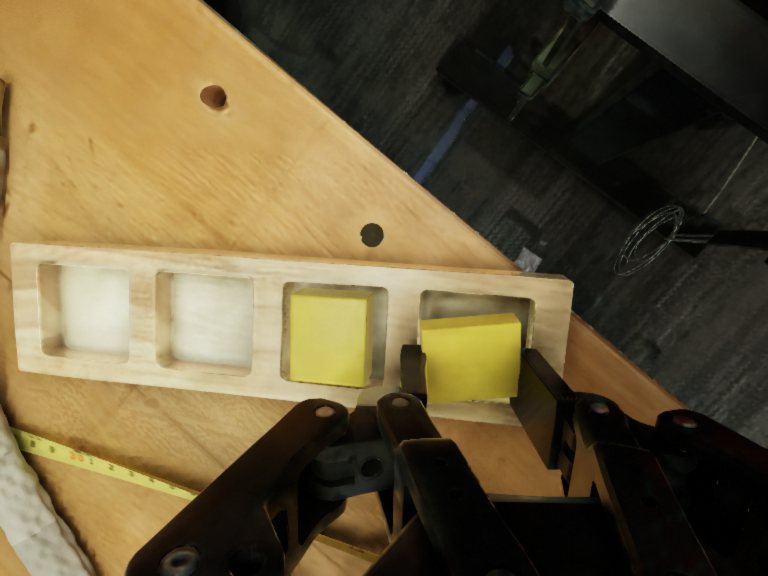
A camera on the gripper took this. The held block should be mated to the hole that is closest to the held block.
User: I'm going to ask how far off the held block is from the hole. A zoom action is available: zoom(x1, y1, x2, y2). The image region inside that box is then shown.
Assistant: zoom(350, 270, 590, 510)
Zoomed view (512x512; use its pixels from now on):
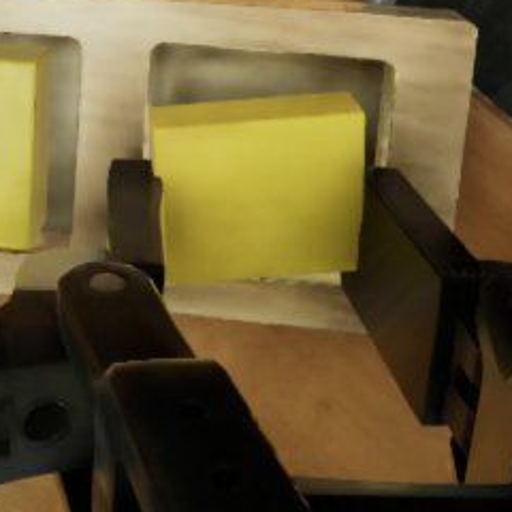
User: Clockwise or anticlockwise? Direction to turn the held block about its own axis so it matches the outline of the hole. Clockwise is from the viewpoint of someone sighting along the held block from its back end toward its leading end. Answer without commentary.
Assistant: clockwise
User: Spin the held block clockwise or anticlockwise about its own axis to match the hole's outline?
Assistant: clockwise
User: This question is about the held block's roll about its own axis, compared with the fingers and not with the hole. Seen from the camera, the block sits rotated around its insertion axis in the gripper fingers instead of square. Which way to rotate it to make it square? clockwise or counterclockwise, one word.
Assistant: clockwise
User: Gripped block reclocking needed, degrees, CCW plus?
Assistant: -7°
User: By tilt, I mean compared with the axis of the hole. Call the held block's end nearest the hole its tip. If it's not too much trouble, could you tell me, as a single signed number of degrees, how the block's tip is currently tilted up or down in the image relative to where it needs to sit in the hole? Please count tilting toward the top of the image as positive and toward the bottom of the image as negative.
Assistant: +8°
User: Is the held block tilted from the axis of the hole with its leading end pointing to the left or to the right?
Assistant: left
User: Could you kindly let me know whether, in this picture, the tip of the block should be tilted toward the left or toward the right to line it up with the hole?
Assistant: The tip should be tilted toward the right.
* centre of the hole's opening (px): (261, 166)
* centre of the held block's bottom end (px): (249, 174)
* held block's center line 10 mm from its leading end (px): (259, 200)
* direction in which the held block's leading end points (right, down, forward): [0.00, -0.27, 0.96]
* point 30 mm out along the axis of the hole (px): (268, 221)
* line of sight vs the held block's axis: 25°
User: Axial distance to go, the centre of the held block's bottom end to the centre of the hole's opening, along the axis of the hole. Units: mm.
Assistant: Unclear when looking along the axis: probably 0 to 8 mm. A look from the side would settle it.
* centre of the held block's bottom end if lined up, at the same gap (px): (262, 172)
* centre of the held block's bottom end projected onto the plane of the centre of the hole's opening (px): (248, 168)
